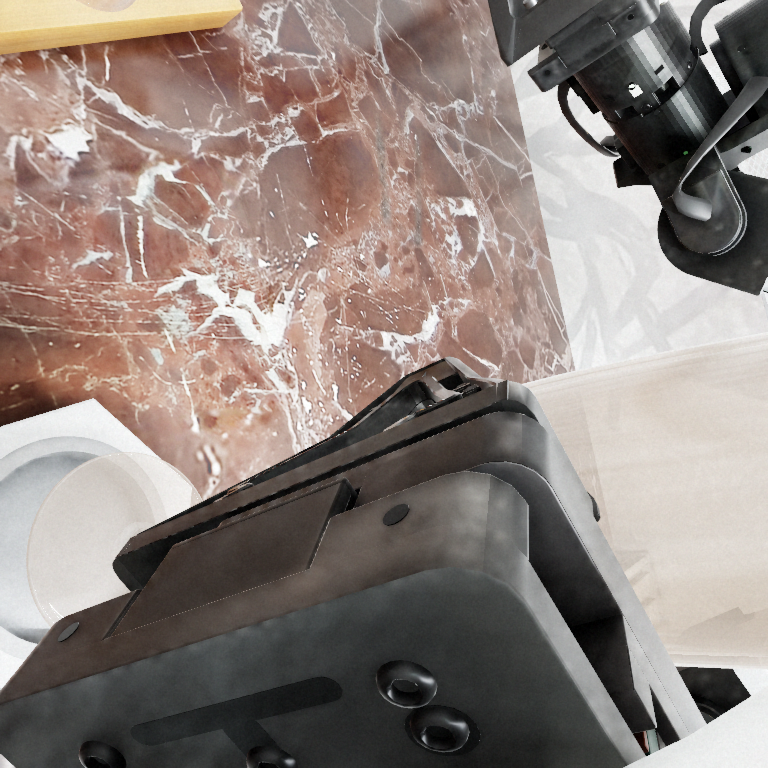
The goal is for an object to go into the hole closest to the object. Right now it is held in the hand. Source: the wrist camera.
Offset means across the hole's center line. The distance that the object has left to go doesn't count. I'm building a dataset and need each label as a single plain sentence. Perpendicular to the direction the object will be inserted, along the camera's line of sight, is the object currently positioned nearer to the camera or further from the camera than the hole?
It is positioned further from the camera.

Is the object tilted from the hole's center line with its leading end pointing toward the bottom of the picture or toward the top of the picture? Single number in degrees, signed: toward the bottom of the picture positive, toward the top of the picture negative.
-1

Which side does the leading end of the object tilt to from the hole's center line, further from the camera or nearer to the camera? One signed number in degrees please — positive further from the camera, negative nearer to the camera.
1

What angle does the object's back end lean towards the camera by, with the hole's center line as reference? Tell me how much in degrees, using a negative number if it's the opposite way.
1

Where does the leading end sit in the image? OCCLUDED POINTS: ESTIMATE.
[127, 549]

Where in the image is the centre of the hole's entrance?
[73, 544]

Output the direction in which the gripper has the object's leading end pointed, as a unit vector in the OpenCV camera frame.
[-0.76, 0.20, 0.62]

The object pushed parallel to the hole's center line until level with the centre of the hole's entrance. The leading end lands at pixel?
[88, 554]
